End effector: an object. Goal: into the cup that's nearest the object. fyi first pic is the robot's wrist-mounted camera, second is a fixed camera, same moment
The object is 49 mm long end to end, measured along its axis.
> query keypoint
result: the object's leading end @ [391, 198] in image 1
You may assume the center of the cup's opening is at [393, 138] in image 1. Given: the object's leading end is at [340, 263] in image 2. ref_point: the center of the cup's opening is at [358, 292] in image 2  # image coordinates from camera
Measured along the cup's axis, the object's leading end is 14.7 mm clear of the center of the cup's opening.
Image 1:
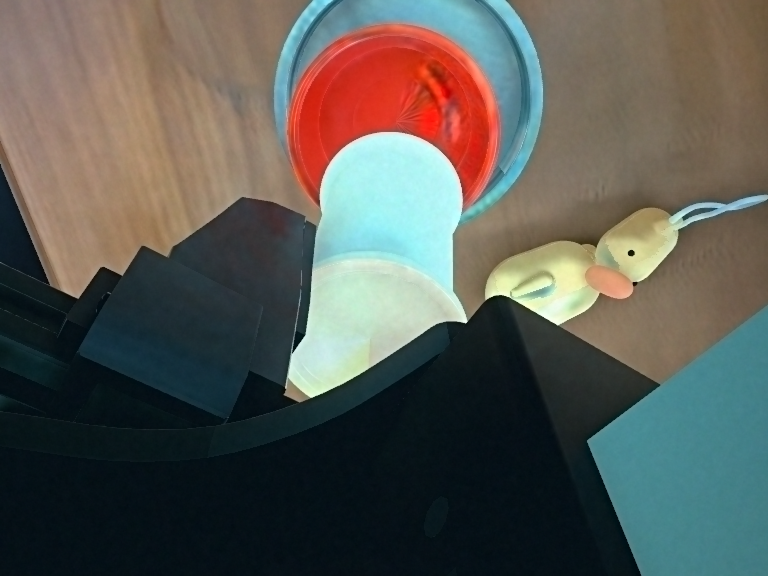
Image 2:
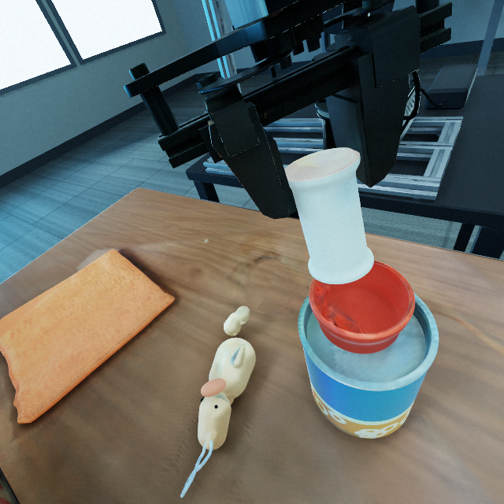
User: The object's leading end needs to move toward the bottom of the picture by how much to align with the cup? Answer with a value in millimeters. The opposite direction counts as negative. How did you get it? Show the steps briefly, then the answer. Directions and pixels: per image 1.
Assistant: Leading end at [391, 198], cup at [393, 138]
Gap along the axis ≈ 14.7 mm
Pushed straight in, it lands at [392, 182]
Its miss has a component of 44.1 px toward the bottom of the picture
Scale that way ≈ 4.45 px/mm
Offset = 44.1 / 4.45 = 9.9 mm
So: -9.9

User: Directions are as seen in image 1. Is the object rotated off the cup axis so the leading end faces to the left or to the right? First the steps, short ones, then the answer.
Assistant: Leading end at [391, 198]
30 mm back along its center line: [379, 275]
If it were straight, that would be at [386, 243]
The difference has a component of 7.2 px to the left
At about 5.95 px/mm, that's 7.2 / 5.95 = 1.2 mm
Its rear end leans asin(1.2 / 30) = 2° that way, so its leading end points to the right
So: Right

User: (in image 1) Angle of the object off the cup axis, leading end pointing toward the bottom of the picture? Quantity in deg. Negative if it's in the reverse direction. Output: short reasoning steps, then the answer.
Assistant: Leading end at [391, 198]
30 mm back along its center line: [379, 275]
If it were straight, that would be at [386, 243]
The difference has a component of 33.3 px toward the bottom of the picture
At about 5.62 px/mm, that's 33.3 / 5.62 = 5.9 mm
Its rear end leans asin(5.9 / 30) = 11° that way, so its leading end points toward the top of the picture
So: -11
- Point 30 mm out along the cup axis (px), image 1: [389, 166]
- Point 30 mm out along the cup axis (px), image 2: [361, 247]
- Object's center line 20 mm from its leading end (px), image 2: [332, 227]
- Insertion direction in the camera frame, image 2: [0.22, 0.71, 0.67]
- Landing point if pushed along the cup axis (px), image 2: [340, 283]

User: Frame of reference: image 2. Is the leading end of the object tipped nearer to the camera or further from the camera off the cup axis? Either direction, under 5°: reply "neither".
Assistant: Nearer

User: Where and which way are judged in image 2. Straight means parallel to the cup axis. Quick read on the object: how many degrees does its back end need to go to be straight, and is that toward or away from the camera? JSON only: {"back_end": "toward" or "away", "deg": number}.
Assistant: {"back_end": "toward", "deg": 8}

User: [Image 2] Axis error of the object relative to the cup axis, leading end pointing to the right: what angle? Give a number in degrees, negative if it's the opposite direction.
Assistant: 9

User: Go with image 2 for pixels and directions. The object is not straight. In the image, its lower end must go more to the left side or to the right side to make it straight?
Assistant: left

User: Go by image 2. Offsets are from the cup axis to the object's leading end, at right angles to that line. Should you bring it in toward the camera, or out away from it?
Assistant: In toward the camera

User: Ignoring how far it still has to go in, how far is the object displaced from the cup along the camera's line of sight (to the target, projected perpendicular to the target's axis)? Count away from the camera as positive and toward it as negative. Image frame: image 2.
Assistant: +5.1 mm
